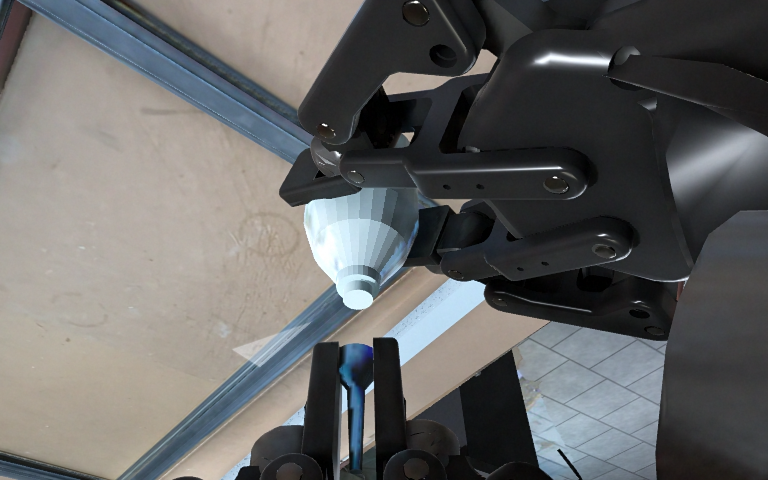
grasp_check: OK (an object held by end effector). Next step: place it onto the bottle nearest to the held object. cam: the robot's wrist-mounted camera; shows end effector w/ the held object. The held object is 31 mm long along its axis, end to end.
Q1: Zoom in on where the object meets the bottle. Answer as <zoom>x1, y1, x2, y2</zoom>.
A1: <zoom>270, 250, 500, 480</zoom>
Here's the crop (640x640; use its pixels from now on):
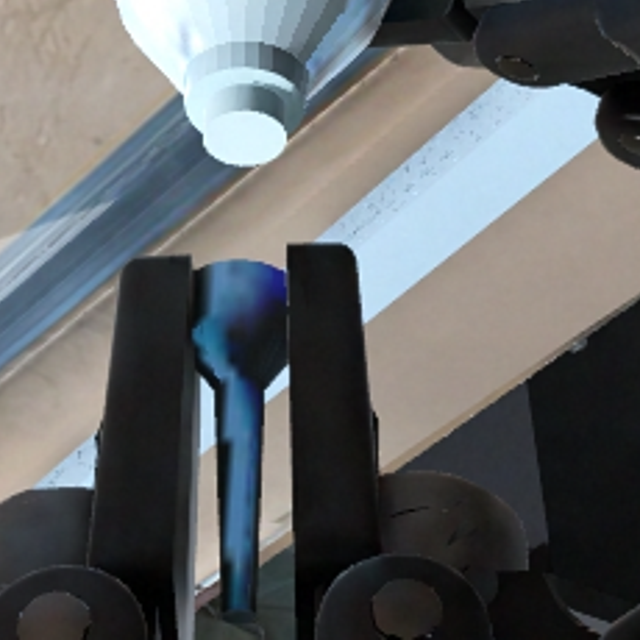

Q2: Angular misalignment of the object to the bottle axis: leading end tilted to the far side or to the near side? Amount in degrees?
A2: Near side, 1 degree

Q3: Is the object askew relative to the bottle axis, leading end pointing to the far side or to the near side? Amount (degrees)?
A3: Near side, 1 degree

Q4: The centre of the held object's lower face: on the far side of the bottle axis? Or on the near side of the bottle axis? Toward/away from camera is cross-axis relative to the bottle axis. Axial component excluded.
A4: Far side

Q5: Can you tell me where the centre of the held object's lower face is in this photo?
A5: (239, 298)

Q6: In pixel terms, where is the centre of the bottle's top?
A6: (244, 138)

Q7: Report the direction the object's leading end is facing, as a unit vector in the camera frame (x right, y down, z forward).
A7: [-0.02, -0.70, 0.72]

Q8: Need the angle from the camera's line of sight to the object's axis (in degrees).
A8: 56 degrees

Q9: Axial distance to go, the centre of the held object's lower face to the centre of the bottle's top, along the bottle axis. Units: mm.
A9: 19 mm

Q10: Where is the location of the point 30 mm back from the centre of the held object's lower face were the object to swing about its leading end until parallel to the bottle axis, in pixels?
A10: (234, 595)

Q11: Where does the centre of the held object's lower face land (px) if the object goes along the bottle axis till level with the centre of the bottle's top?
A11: (242, 150)
